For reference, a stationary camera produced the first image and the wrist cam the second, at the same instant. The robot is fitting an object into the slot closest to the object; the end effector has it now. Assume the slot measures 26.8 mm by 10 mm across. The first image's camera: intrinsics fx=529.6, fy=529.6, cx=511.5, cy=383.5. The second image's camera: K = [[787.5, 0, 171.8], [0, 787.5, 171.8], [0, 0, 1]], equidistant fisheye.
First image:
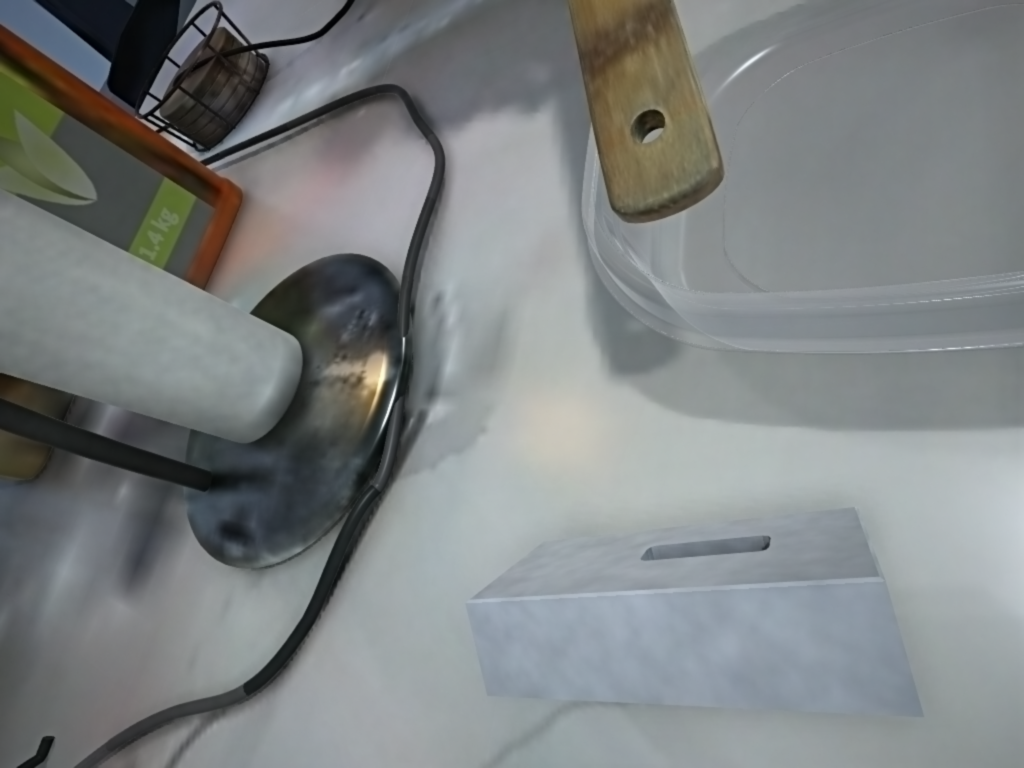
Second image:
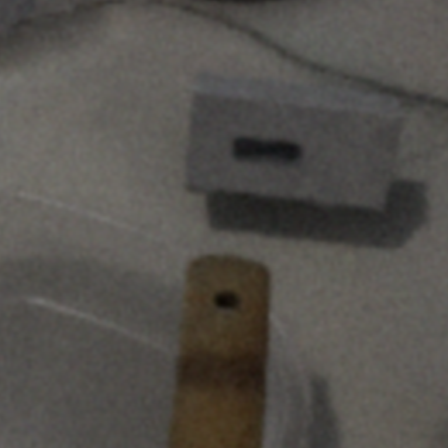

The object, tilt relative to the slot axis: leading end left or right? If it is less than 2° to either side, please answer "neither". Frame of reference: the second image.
neither

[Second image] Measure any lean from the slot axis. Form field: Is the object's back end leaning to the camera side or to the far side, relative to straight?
The back end leans 12° to the far side.

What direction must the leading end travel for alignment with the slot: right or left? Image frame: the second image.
Right

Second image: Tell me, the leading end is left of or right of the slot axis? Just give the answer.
Left

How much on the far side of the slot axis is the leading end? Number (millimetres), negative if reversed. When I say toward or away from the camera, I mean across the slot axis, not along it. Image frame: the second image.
+1.7

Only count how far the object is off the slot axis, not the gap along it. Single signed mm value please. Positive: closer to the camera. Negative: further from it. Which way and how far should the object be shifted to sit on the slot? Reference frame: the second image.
1.7

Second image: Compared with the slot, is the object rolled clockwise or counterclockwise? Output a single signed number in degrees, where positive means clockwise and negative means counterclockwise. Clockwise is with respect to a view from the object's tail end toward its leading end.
0
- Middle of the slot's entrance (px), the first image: [703, 548]
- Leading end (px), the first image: [671, 210]
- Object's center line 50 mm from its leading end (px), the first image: [626, 28]
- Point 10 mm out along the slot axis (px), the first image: [691, 502]
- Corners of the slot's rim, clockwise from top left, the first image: [649, 546], [771, 534], [768, 550], [638, 561]
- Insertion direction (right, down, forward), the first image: [0.24, 0.97, -0.06]
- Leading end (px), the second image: [229, 261]
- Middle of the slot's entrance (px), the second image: [267, 152]
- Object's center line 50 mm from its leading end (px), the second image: [217, 399]
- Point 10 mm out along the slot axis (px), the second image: [267, 164]
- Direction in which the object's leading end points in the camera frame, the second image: [0.11, -0.64, 0.76]
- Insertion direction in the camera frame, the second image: [0.10, -0.46, 0.88]
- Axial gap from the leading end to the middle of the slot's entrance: 73.0 mm
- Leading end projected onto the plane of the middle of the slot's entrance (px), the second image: [237, 155]
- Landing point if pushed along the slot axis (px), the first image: [760, 538]

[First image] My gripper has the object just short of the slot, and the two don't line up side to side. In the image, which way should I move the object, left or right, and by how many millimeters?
Left, 11.8 mm

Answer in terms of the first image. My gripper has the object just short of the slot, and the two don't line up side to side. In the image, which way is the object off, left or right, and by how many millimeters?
Right, 11.8 mm
